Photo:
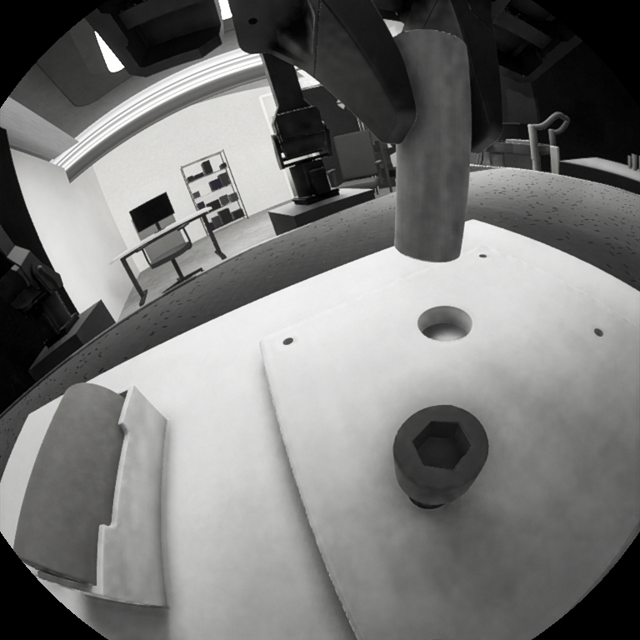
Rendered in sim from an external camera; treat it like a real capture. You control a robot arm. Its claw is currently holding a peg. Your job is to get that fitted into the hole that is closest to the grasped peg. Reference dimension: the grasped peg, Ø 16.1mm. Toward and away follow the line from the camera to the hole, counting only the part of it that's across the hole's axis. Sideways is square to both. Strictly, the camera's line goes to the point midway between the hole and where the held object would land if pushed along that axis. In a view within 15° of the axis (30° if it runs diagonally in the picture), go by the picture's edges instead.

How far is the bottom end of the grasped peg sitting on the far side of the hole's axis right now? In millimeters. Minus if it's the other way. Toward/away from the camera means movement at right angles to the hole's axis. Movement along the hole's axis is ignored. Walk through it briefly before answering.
Leading end at (427, 250), hole at (445, 321)
Gap along the axis ≈ 25.8 mm
Pushed straight in, it lands at (431, 333)
Its miss has a component of 11.4 px toward the camera
Scale that way ≈ 2.15 px/mm
Offset = 11.4 / 2.15 = 5.3 mm
Answer: -5.3
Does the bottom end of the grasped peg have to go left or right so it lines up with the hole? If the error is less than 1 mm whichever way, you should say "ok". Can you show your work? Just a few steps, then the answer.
Leading end at (427, 250), hole at (445, 321)
Gap along the axis ≈ 25.8 mm
Pushed straight in, it lands at (431, 333)
Its miss has a component of 13.6 px left
Scale that way ≈ 3.27 px/mm
Offset = 13.6 / 3.27 = 4.2 mm
Answer: right
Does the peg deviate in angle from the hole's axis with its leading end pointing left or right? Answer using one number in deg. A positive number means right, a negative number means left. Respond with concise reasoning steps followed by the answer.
Leading end at (427, 250)
30 mm back along its center line: (433, 121)
If it were straight, that would be at (406, 121)
The difference has a component of 26.6 px right
At about 4.71 px/mm, that's 26.6 / 4.71 = 5.6 mm
Its upper end leans asin(5.6 / 30) = 11° that way, so its leading end points left
Answer: -11
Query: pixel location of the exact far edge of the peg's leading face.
(427, 239)
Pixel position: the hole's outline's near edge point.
(445, 341)
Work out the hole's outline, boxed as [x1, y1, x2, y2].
[417, 305, 472, 341]
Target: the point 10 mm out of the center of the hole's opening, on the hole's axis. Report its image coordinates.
(445, 294)
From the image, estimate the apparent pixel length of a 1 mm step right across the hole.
3.2
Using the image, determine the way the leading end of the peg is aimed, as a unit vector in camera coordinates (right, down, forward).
[0.07, 0.81, 0.58]
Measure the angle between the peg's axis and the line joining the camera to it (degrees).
70°
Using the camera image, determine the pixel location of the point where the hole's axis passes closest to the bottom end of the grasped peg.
(443, 241)
